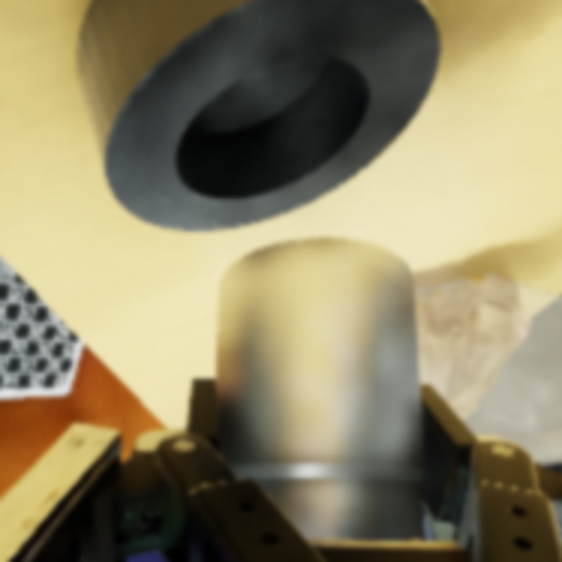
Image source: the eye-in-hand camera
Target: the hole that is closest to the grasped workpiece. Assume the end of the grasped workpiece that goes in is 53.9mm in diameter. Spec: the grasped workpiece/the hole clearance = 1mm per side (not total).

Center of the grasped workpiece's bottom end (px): [313, 272]
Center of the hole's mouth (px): [272, 138]
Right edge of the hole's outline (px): [369, 92]
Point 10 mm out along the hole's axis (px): [283, 169]
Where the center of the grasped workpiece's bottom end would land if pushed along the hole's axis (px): [270, 155]
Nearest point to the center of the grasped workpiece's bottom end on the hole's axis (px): [317, 260]
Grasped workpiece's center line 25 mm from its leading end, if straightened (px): [344, 354]

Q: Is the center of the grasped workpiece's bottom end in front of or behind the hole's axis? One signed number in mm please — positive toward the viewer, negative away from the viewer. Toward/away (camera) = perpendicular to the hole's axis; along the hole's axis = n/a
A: -7.7

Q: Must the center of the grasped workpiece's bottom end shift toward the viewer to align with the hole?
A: Yes

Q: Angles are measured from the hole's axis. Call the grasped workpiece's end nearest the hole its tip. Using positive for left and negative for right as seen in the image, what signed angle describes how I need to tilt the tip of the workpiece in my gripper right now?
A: 18.0°

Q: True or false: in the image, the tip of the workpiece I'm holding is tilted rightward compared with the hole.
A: True

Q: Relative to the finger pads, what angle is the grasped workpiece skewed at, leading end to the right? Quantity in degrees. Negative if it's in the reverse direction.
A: -0.4

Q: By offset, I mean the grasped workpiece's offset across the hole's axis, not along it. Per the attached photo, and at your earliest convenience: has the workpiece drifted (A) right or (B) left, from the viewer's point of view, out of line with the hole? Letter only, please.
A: B

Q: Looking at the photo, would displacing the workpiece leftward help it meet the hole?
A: No
